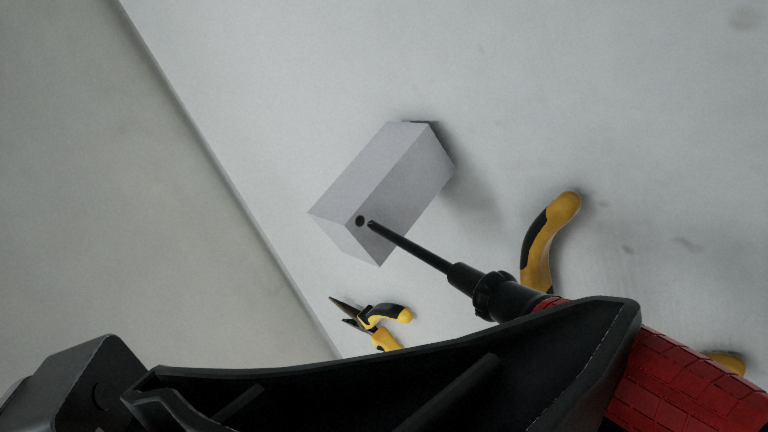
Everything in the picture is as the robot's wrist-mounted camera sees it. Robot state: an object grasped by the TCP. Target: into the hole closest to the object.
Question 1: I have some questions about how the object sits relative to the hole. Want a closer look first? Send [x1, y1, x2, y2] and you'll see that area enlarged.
[320, 190, 420, 290]
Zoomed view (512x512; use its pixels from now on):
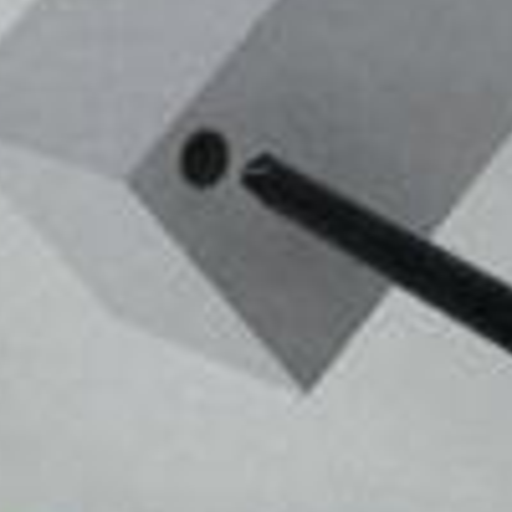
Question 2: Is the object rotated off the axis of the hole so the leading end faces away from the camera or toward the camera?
away
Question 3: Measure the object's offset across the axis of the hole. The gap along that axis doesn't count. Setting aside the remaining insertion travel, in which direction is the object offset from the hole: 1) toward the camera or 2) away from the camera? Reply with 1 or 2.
1
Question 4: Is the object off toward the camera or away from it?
toward
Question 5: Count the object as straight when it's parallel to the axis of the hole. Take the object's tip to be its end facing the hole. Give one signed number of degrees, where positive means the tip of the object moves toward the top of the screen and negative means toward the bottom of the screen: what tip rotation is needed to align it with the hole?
-6
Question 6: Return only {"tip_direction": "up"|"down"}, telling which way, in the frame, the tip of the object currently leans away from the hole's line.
{"tip_direction": "up"}
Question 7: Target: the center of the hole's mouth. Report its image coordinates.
[205, 159]
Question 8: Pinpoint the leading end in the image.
[246, 167]
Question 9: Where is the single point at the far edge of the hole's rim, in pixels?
[226, 166]
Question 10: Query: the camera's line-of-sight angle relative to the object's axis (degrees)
30
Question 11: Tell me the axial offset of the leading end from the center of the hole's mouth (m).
0.0103
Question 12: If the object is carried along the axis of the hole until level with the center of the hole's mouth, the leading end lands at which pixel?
[180, 146]
